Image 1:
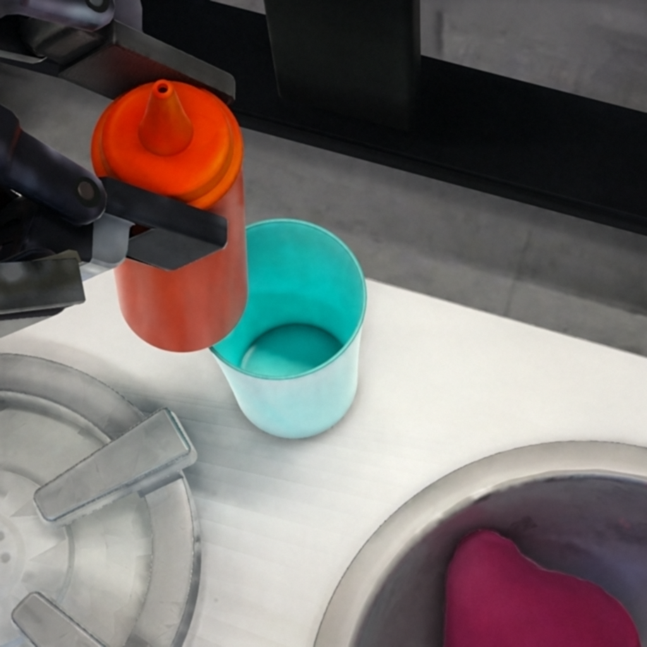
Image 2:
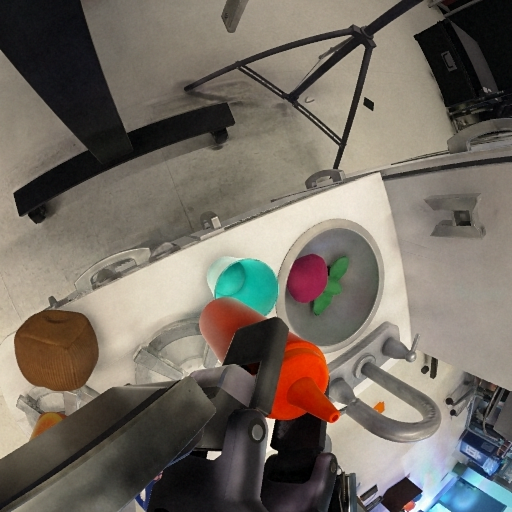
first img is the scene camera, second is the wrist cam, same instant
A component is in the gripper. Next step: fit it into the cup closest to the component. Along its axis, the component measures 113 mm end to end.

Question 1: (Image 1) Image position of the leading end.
(183, 293)
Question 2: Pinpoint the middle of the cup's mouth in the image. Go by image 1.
(279, 297)
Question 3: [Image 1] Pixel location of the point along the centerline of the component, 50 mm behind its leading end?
(175, 215)
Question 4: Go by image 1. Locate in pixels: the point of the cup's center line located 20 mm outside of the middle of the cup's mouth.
(273, 268)
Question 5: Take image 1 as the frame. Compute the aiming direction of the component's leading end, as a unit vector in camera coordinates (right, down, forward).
[-0.04, 0.37, 0.93]
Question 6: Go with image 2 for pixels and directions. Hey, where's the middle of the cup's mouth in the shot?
(248, 292)
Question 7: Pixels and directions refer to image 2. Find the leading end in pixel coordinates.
(224, 321)
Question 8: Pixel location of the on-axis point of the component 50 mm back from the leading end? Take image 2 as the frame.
(253, 349)
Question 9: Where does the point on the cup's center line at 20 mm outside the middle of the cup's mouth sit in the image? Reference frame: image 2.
(257, 299)
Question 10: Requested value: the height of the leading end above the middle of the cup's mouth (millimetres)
7 mm
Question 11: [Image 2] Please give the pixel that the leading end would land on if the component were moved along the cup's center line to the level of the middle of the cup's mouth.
(222, 318)
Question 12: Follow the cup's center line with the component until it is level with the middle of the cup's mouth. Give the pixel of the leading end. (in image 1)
(186, 302)
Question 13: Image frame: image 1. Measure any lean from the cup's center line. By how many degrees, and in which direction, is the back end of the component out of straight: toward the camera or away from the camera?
2°, toward the camera
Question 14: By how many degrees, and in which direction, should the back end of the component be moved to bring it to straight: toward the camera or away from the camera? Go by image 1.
2°, away from the camera
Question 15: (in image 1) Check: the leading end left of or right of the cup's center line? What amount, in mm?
Left, 25 mm
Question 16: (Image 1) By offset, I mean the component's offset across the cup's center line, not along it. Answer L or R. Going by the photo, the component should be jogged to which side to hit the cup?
R
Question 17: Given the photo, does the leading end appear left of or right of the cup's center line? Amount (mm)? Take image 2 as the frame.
Left, 19 mm
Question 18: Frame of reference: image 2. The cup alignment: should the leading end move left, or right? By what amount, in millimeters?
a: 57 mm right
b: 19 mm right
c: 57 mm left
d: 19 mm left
b
